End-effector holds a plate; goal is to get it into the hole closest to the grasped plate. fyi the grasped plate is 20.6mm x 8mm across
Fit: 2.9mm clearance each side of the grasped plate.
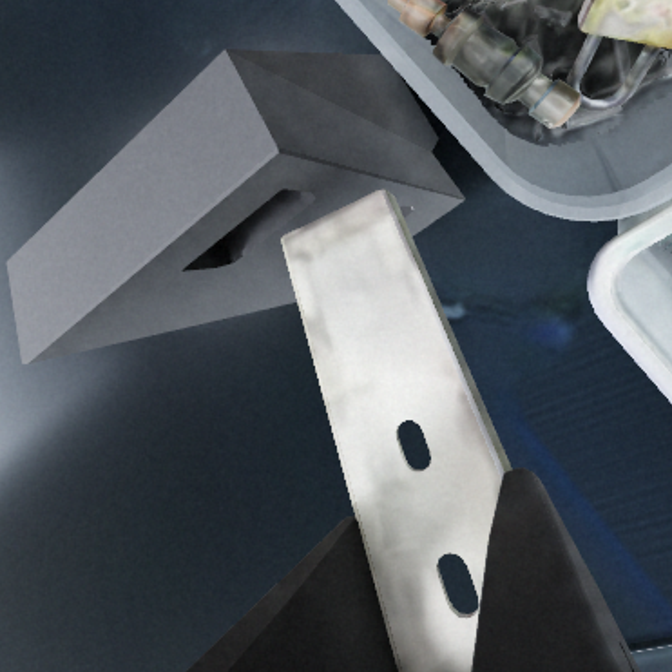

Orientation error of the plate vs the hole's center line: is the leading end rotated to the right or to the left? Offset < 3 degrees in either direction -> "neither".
right
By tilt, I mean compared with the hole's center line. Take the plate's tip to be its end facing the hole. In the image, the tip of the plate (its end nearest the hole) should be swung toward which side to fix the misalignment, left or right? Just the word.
left
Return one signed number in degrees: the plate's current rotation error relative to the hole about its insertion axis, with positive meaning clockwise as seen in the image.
9
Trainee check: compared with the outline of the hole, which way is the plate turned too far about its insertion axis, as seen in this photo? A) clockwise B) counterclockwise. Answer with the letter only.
A
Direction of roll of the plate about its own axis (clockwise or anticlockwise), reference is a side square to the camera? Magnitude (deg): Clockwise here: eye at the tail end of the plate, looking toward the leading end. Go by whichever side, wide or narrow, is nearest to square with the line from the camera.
17 degrees anticlockwise
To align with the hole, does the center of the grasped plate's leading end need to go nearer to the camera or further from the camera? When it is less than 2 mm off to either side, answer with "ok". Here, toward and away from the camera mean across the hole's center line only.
further
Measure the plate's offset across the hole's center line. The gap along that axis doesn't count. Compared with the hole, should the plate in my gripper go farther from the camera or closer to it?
It should go farther from the camera.
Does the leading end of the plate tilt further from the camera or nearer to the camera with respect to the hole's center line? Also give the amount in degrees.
2 degrees further
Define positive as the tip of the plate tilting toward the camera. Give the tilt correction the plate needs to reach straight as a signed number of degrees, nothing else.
2
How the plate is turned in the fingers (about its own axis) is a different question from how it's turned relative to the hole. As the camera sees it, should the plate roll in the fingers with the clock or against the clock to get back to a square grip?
against the clock
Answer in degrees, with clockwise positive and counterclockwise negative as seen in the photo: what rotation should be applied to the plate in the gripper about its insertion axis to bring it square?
-3°
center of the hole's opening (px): (253, 231)
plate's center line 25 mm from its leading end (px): (393, 373)
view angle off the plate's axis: 71 degrees
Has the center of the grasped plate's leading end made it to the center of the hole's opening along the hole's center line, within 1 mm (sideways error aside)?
no
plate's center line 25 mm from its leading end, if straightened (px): (419, 360)
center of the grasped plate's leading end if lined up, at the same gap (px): (268, 265)
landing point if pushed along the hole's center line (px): (320, 184)
